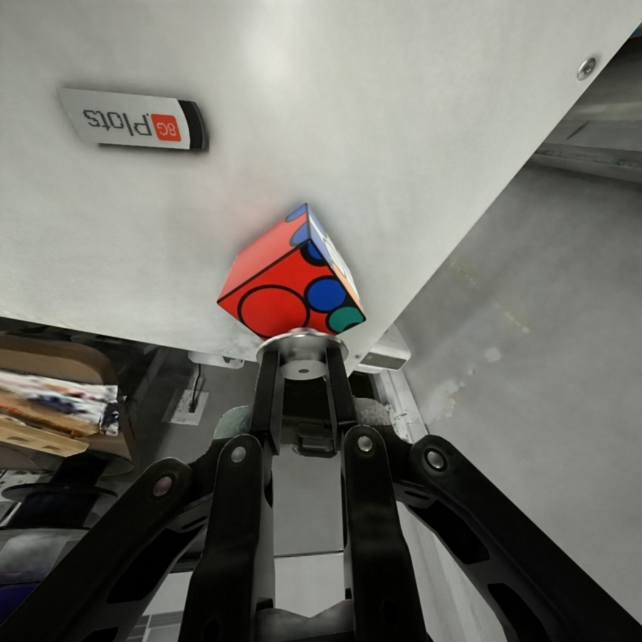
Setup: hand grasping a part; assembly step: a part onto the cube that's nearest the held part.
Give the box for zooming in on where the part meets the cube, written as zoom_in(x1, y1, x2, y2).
zoom_in(130, 200, 430, 500)
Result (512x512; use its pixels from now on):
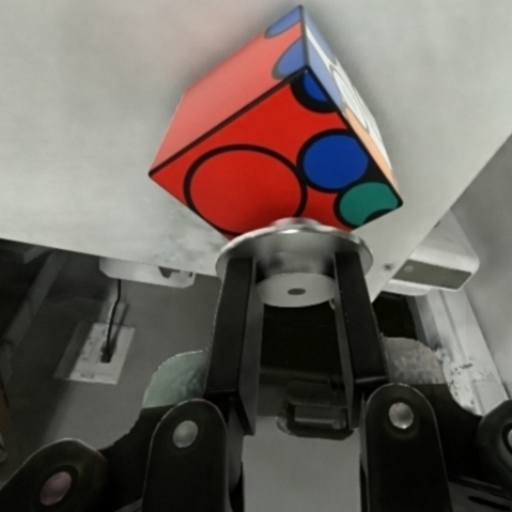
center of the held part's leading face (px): [294, 234]
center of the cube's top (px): [284, 192]
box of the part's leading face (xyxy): [261, 216, 327, 249]
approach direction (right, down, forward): [-0.08, -0.67, 0.74]
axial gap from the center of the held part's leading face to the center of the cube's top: 9.9 mm
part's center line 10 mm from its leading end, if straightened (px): [295, 260]
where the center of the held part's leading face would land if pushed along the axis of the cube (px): [294, 212]
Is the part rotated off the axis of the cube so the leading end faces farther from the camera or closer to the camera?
closer
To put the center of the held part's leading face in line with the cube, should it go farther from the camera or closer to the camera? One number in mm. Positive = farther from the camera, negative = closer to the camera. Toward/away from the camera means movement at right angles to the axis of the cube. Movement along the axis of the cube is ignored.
-8.1
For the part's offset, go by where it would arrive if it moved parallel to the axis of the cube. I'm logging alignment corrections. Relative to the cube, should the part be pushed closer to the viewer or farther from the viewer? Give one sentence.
It should be pushed closer to the viewer.
